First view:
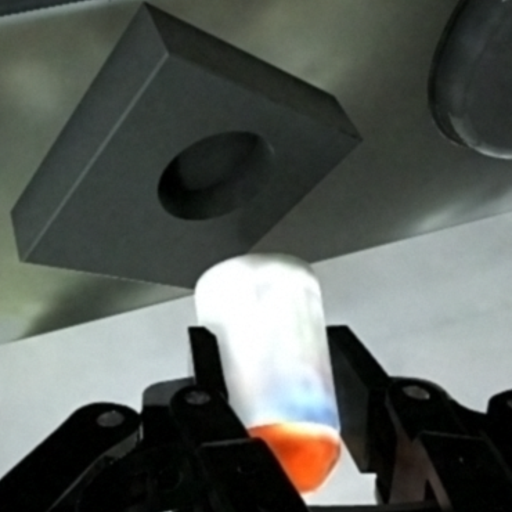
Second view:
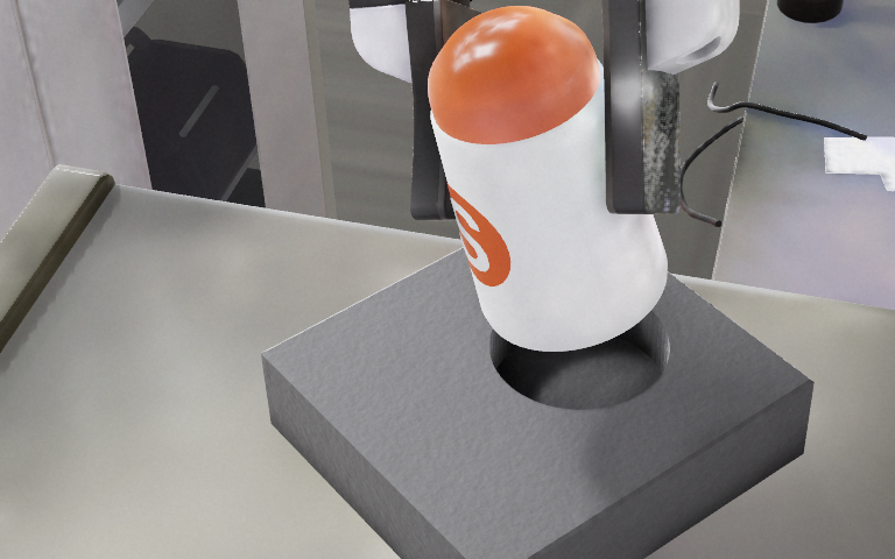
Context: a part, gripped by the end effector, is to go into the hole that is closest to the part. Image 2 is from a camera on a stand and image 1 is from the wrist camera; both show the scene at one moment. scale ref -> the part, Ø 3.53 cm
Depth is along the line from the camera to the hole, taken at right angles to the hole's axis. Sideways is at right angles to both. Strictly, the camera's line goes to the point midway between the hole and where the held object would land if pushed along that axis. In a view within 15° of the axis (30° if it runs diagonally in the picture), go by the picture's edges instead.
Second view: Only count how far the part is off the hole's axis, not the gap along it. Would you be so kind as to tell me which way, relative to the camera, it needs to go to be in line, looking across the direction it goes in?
Away from the camera
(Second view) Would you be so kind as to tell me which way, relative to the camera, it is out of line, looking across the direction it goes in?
Toward the camera
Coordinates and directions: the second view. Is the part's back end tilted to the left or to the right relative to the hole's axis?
left
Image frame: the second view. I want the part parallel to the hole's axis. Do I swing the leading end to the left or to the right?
left
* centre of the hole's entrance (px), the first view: (216, 179)
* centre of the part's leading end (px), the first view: (255, 285)
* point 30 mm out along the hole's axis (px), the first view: (253, 258)
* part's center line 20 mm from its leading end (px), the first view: (264, 348)
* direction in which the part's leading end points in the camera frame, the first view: [-0.04, -0.84, 0.55]
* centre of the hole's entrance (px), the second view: (579, 344)
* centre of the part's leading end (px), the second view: (575, 287)
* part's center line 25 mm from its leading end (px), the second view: (543, 183)
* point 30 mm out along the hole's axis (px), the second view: (581, 231)
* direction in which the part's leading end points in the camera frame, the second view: [0.27, 0.74, 0.62]
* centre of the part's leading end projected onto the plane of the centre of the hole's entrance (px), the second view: (573, 398)
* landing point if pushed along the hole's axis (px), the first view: (221, 210)
